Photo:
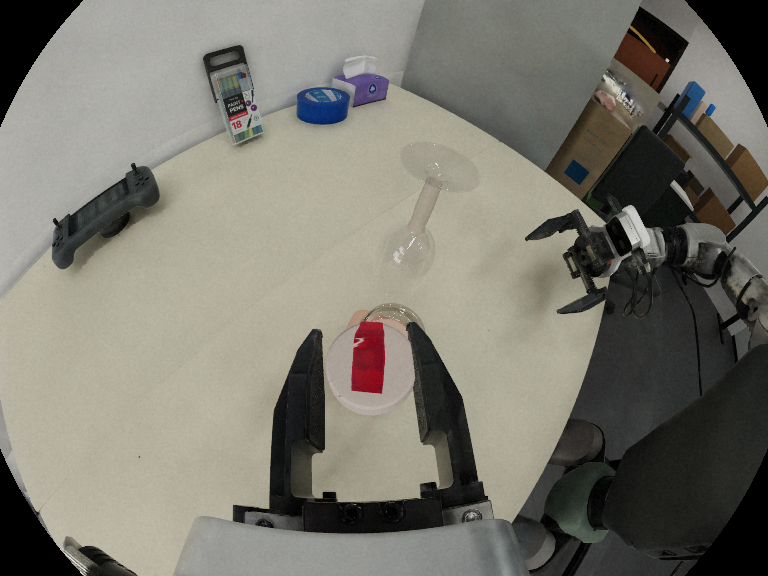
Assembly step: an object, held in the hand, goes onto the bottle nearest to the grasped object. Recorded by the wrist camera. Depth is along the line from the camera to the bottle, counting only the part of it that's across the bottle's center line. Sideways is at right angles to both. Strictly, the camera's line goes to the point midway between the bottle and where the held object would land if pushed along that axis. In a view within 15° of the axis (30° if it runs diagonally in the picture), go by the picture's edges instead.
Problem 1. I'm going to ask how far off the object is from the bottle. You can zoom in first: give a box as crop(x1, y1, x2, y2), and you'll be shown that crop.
crop(250, 210, 500, 460)
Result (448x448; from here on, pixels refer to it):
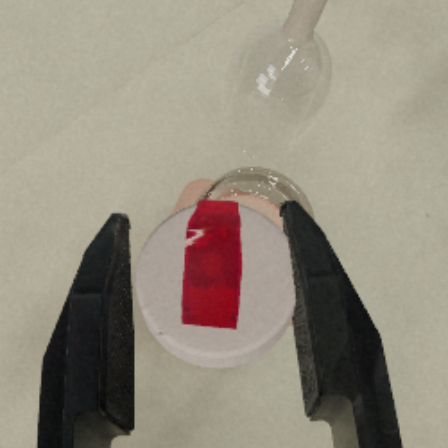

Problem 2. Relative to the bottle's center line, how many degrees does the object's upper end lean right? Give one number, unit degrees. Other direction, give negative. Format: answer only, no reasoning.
-8

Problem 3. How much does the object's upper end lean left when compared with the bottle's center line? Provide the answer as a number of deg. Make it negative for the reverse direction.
8

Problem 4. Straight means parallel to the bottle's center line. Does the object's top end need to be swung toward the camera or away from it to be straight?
The top end needs to be swung away from the camera.

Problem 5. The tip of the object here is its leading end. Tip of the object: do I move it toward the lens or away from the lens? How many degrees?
Toward the lens, 5°

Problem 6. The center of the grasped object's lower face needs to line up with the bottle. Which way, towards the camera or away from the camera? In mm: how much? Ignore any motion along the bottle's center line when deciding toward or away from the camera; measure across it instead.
28.0 mm away

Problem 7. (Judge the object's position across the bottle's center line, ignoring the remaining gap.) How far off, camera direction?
28.0 mm too close to the camera.

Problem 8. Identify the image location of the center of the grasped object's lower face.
[218, 290]

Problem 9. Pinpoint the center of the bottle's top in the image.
[259, 219]

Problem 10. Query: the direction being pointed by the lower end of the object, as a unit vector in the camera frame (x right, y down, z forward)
[-0.01, 0.51, 0.86]

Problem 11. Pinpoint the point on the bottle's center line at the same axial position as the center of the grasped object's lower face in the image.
[267, 205]

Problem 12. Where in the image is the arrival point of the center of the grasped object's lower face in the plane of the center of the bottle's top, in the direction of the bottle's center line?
[213, 299]
